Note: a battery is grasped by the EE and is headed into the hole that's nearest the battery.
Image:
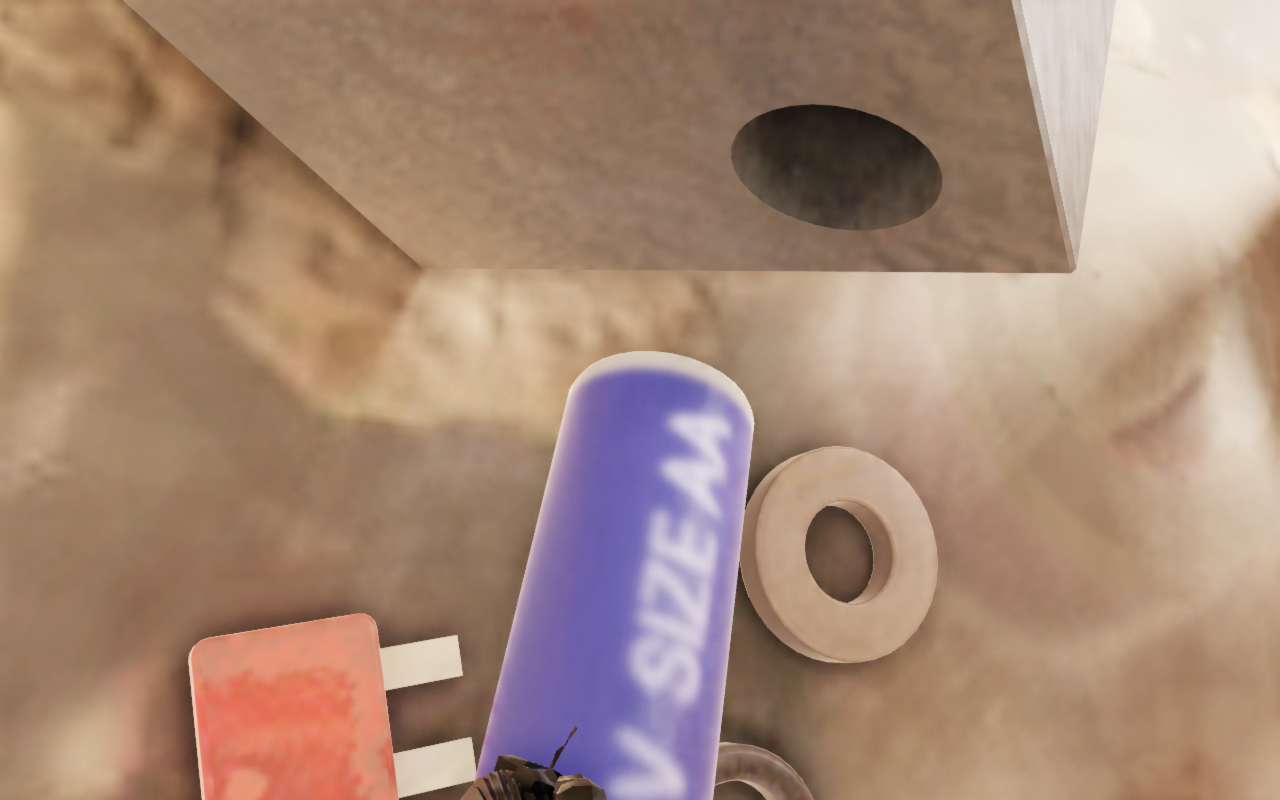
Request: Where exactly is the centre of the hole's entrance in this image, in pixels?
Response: (834, 172)

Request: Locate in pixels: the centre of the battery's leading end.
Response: (663, 394)

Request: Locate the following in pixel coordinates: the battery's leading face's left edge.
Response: (580, 378)

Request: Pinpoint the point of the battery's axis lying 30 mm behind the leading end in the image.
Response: (599, 758)

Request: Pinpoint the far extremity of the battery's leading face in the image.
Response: (656, 442)

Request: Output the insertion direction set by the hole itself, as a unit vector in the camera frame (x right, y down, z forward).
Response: [0.26, -0.90, 0.34]

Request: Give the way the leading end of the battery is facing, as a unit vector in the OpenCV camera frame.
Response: [0.15, -0.78, 0.61]

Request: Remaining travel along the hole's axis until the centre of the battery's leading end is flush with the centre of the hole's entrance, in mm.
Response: 15 mm

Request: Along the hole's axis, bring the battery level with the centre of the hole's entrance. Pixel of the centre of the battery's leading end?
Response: (709, 231)

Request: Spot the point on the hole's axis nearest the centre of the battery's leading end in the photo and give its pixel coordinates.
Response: (789, 358)

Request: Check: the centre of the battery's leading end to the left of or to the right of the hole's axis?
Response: left

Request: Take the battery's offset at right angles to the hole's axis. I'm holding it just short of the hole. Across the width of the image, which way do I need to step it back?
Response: To the right.

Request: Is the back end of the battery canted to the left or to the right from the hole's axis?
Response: right

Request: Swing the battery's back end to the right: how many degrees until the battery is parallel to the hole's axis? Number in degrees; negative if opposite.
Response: -5

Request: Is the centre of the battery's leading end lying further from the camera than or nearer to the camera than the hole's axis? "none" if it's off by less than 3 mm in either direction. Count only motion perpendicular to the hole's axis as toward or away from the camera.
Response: further

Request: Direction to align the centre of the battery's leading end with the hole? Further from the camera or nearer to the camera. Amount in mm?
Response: nearer, 13 mm

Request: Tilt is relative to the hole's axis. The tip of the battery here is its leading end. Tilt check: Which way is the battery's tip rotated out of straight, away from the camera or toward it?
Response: The tip is rotated 17° away from the camera.

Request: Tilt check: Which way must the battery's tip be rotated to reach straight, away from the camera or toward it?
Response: The tip must be rotated 17° toward the camera.
